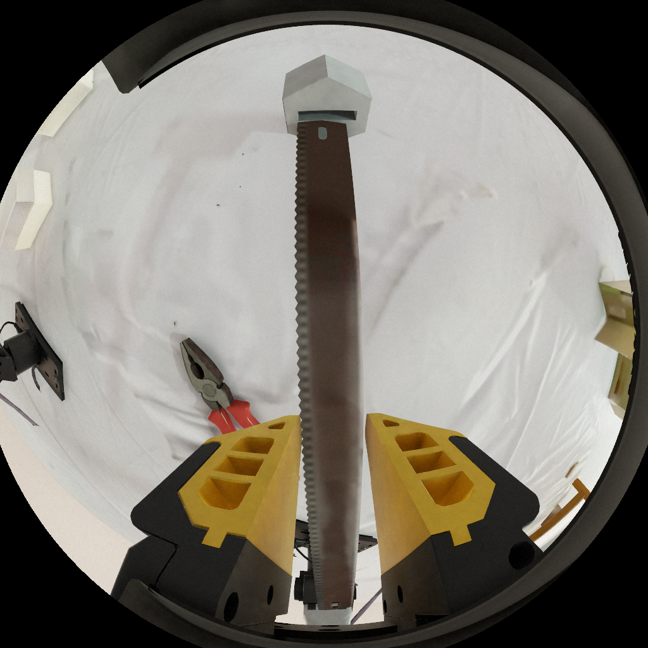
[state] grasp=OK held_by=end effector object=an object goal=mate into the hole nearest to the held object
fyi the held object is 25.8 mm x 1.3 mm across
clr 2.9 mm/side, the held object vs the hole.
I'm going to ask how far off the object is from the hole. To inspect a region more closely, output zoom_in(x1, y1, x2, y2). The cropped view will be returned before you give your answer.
zoom_in(240, 80, 420, 260)
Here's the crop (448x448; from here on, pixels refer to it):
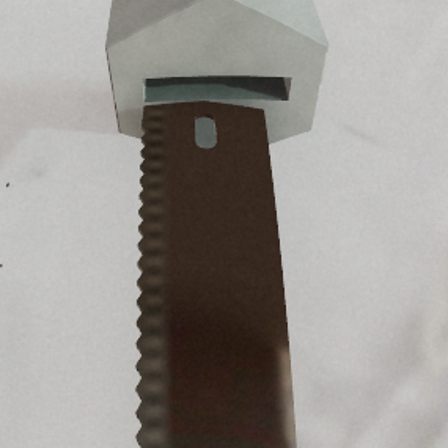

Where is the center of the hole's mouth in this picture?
[217, 87]

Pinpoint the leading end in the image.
[203, 102]

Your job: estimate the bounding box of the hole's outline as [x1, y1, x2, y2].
[142, 77, 291, 102]

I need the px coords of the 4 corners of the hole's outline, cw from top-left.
[142, 79], [291, 77], [288, 100], [144, 102]

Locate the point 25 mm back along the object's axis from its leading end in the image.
[207, 178]

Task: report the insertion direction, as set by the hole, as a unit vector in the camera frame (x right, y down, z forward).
[-0.04, -1.00, 0.08]

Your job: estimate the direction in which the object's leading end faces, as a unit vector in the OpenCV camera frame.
[-0.03, -1.00, 0.03]

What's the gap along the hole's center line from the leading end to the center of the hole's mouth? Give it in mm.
3.1 mm

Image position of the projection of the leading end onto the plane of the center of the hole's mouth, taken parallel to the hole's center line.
[203, 95]

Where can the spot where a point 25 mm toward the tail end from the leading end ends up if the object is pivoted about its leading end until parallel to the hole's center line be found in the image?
[208, 174]

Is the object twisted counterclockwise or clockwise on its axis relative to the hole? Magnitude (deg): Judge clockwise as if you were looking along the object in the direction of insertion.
4.0° clockwise

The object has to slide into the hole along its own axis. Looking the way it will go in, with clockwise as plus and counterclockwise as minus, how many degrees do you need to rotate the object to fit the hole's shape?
-4.0°

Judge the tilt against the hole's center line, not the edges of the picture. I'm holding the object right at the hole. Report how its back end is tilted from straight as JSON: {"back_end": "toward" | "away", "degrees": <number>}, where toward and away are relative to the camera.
{"back_end": "away", "degrees": 2.8}

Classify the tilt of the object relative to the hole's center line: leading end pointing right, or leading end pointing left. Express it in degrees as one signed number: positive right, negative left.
+0.7

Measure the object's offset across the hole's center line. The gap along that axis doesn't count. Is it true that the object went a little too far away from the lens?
Yes
